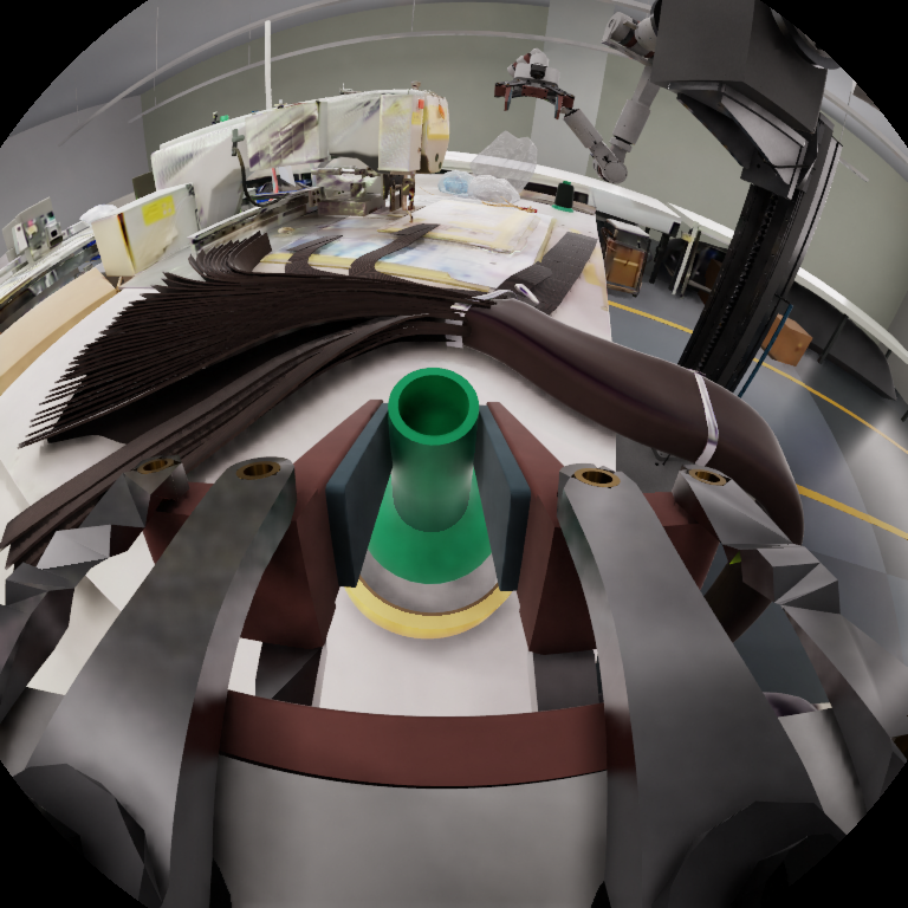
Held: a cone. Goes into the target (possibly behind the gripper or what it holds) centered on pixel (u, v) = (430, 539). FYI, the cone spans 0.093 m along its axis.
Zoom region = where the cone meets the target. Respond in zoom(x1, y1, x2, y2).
zoom(80, 220, 560, 700)
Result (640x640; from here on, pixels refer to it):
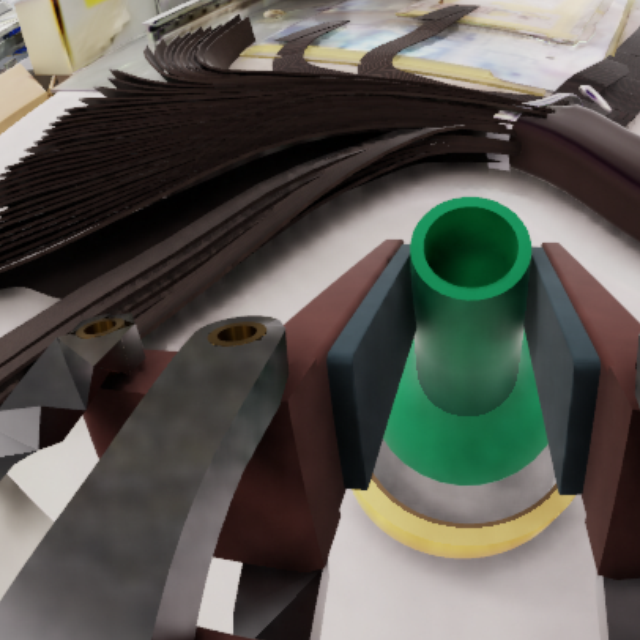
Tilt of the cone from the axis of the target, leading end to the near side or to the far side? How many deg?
17° to the far side
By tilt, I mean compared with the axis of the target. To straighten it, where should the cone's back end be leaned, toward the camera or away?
It should be leaned away from the camera.
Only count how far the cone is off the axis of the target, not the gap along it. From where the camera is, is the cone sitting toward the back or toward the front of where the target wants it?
back
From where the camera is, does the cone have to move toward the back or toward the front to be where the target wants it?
front
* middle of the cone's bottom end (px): (467, 388)
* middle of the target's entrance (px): (466, 425)
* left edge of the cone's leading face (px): (370, 381)
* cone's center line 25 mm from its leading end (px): (468, 366)
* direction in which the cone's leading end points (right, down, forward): [-0.07, 0.41, 0.91]
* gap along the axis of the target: 16 mm
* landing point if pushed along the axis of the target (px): (465, 410)
